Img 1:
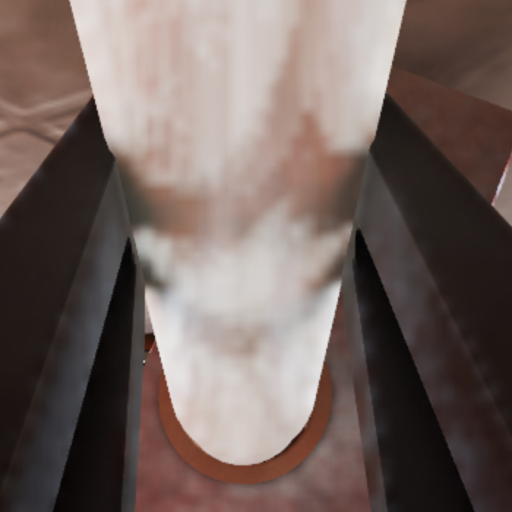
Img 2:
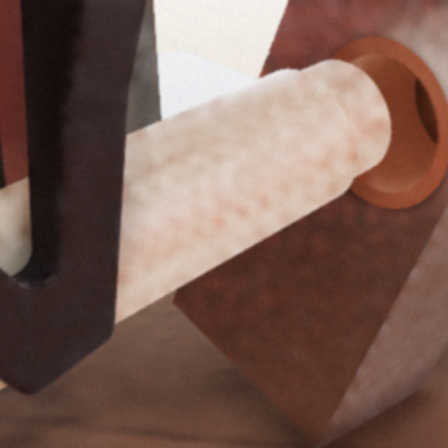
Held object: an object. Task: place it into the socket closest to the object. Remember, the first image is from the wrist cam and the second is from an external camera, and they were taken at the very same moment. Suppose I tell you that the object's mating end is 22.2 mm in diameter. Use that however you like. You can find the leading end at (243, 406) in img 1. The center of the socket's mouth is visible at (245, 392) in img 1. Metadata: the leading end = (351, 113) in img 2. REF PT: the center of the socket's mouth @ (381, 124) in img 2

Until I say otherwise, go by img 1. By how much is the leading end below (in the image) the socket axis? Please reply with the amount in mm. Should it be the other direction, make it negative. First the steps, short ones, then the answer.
Leading end at (243, 406), socket at (245, 392)
Gap along the axis ≈ 8.2 mm
Pushed straight in, it lands at (246, 413)
Its miss has a component of 21.0 px down in the image
Scale that way ≈ 5.98 px/mm
Offset = 21.0 / 5.98 = 3.5 mm
So: 3.5

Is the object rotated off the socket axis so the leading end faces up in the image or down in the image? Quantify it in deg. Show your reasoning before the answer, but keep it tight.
Leading end at (243, 406)
50 mm back along its center line: (242, 270)
If it were straight, that would be at (214, 347)
The difference has a component of 78.0 px up in the image
At about 8.77 px/mm, that's 78.0 / 8.77 = 8.9 mm
Its back end leans asin(8.9 / 50) = 10° that way, so its leading end points down in the image
So: Down, 10°

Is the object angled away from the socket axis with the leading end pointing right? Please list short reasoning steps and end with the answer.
Leading end at (243, 406)
50 mm back along its center line: (242, 270)
If it were straight, that would be at (214, 347)
The difference has a component of 25.3 px right
At about 8.9 px/mm, that's 25.3 / 8.9 = 2.8 mm
Its back end leans asin(2.8 / 50) = 3° that way, so its leading end points left
So: No
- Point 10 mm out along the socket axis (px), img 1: (241, 383)
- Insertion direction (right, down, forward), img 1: [0.03, 0.39, 0.92]
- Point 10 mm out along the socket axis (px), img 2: (344, 136)
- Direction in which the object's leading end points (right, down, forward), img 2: [0.63, -0.45, 0.64]
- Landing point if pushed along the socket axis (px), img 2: (381, 104)
